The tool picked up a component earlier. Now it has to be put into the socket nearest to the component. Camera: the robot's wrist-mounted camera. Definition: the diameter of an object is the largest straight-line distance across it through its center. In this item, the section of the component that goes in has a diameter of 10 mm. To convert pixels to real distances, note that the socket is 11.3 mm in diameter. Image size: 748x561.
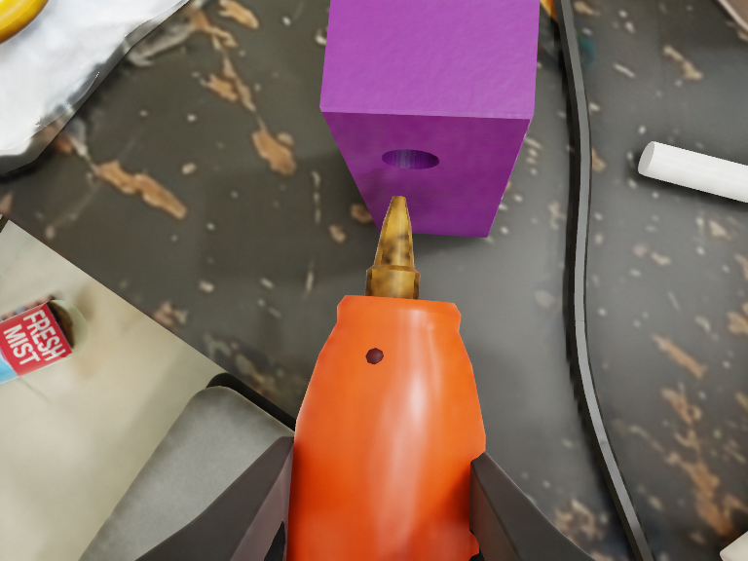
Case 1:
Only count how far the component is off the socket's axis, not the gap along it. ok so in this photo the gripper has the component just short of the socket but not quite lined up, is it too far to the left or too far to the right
too far to the left
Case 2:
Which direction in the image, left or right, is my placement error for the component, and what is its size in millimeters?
Left, 1.6 mm
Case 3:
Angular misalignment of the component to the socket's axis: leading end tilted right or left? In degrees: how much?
0°
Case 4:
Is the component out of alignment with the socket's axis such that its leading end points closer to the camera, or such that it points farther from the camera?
Closer
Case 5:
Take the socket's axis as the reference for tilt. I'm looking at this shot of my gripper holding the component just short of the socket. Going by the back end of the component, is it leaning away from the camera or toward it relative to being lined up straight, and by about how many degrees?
Away from the camera, 4°
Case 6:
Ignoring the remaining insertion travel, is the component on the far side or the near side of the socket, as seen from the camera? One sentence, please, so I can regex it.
It is on the near side.
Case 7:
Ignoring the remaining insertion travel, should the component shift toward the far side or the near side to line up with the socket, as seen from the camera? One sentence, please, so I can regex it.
It should shift toward the far side.
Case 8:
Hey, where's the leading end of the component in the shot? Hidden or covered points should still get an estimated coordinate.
(399, 197)
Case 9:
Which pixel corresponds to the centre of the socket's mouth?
(410, 159)
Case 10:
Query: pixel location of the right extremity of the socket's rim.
(439, 162)
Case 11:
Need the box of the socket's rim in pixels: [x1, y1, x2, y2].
[381, 149, 439, 169]
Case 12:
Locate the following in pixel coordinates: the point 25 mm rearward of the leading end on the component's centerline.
(389, 331)
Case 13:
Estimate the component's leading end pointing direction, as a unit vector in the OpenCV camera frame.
[0.08, -1.00, 0.05]
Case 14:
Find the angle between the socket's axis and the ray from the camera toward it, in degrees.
71
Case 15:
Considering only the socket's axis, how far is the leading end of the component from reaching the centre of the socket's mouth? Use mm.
8.7 mm
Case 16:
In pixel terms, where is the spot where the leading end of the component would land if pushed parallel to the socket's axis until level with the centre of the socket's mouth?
(402, 152)
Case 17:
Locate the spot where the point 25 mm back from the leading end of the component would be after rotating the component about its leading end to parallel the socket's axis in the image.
(387, 331)
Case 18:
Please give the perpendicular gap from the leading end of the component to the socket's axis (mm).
4.1
